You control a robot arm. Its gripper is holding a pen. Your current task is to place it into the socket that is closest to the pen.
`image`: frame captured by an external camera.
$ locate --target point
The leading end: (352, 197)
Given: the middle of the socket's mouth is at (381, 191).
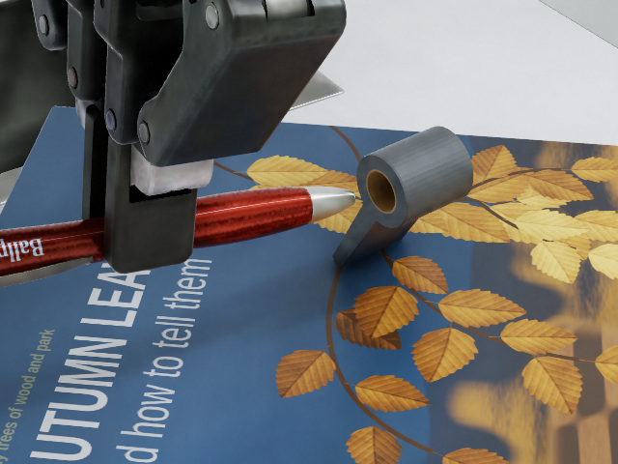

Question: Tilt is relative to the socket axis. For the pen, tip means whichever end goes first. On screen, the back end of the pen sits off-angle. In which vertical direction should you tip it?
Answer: Down
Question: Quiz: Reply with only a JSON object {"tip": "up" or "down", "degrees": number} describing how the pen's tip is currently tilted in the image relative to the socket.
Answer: {"tip": "down", "degrees": 12.0}
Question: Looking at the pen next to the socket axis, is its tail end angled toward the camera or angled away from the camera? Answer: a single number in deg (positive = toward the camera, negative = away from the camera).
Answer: -1.5
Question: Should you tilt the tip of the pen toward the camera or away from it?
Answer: away
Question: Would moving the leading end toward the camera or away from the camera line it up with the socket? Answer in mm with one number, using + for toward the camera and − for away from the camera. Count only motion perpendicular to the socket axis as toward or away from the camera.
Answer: -2.0
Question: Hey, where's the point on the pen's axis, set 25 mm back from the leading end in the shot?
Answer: (271, 211)
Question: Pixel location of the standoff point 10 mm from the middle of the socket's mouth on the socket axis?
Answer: (352, 204)
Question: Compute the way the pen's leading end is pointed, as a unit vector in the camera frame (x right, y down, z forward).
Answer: [0.87, -0.16, 0.47]
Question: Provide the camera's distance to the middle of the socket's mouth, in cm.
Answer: 45.0 cm
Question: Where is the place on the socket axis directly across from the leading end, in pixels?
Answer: (351, 204)
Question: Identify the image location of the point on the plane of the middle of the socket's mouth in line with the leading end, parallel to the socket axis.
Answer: (382, 184)
